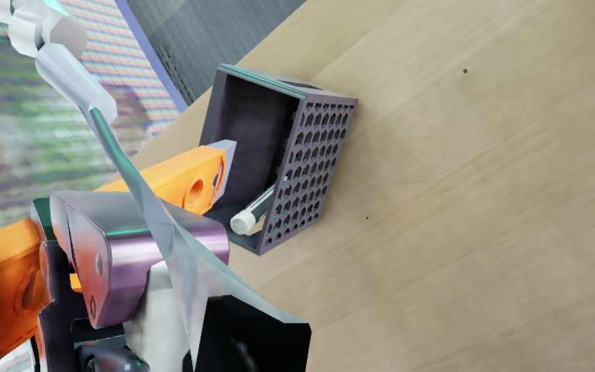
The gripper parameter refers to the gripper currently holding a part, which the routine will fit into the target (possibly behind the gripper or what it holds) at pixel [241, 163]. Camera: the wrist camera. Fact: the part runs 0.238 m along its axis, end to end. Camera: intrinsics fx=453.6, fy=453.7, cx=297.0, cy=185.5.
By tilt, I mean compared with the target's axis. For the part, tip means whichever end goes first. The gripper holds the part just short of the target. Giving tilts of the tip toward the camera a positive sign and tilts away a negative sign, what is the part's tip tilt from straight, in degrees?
-8.5°
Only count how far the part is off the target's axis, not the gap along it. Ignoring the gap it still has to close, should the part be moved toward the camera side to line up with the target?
No
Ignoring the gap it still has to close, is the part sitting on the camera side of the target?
Yes
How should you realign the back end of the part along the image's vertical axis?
Tilt it up
